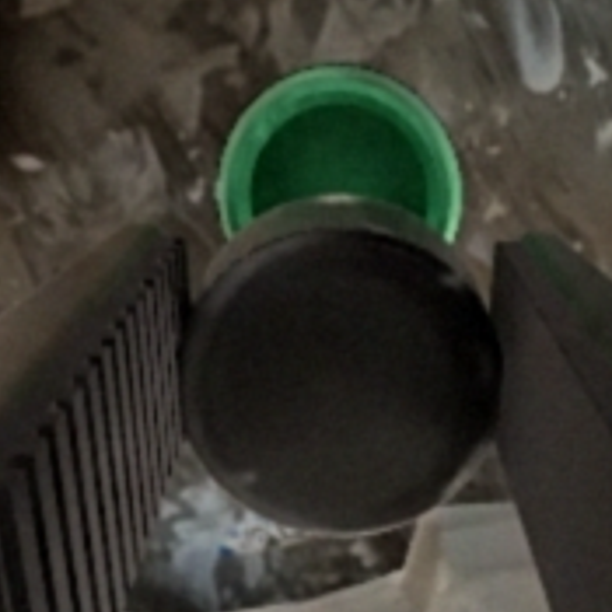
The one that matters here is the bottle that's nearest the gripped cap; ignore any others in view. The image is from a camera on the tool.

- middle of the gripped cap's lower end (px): (340, 344)
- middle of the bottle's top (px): (338, 200)
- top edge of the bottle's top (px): (336, 78)
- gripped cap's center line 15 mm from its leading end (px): (341, 390)
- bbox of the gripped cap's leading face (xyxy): [191, 193, 485, 474]
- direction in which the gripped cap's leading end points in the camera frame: [-0.06, -0.46, 0.88]
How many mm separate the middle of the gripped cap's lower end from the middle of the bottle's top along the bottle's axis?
Can't tell exactly from nearly end-on: roughly 4 to 18 mm. A look from the side would help.
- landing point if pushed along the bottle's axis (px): (340, 333)
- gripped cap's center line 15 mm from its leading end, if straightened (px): (339, 366)
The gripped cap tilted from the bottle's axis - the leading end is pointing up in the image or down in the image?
up
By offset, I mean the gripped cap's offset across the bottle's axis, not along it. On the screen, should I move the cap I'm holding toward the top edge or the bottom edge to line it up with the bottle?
top
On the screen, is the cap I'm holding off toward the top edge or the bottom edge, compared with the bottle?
bottom
